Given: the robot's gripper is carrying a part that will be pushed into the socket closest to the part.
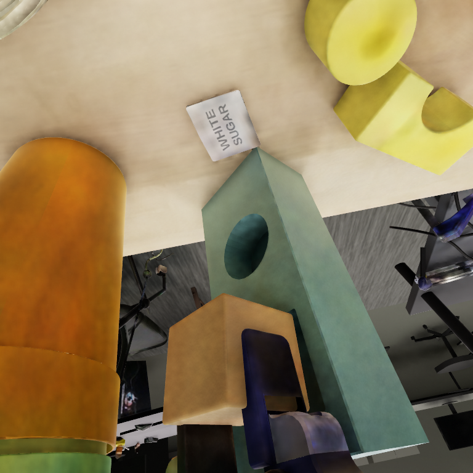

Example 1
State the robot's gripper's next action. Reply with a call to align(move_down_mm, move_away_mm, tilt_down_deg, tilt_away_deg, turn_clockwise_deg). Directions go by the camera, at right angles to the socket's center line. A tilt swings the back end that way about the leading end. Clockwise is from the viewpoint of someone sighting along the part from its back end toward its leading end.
align(0.7, -0.2, 3, 1, -5)
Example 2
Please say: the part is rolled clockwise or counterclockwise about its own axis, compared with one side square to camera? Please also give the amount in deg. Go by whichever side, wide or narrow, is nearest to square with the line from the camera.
Counterclockwise, 19 deg
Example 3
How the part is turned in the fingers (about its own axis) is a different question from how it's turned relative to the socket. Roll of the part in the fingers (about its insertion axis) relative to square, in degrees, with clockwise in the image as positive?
6°
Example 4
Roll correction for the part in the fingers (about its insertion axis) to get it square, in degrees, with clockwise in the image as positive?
-6°
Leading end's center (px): (267, 370)
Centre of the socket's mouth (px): (272, 372)
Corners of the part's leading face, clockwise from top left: (235, 341), (293, 313), (312, 411), (240, 426)
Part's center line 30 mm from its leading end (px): (207, 360)
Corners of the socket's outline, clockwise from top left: (235, 345), (294, 307), (326, 411), (249, 438)
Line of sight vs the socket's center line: 45 deg
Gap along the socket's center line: 3.0 mm
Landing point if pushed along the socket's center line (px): (272, 370)
